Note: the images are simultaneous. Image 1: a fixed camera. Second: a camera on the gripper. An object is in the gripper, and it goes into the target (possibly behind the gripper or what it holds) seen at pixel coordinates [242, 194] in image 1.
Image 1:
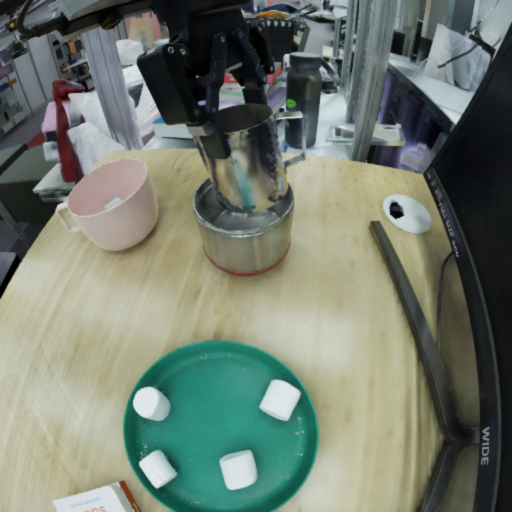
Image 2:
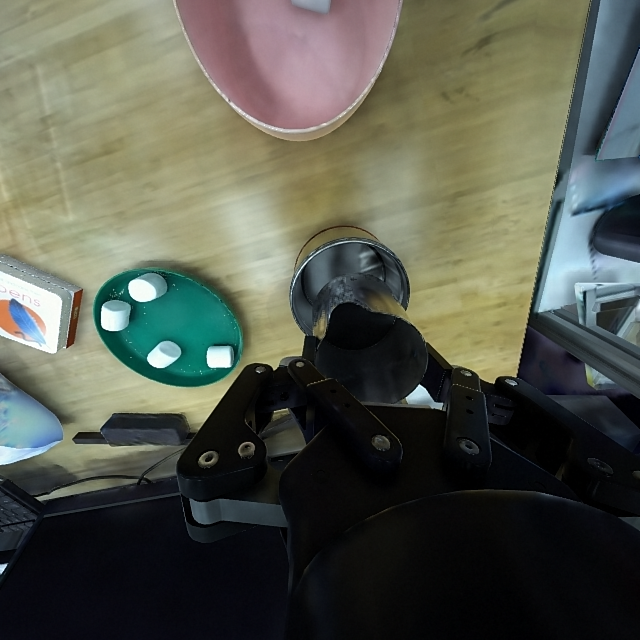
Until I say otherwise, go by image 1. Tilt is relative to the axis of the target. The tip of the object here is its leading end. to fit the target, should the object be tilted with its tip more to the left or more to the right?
left

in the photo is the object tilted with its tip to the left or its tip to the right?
right

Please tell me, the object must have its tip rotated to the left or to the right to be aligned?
To the left.

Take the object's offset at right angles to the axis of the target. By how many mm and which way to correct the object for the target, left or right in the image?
9.9 mm left
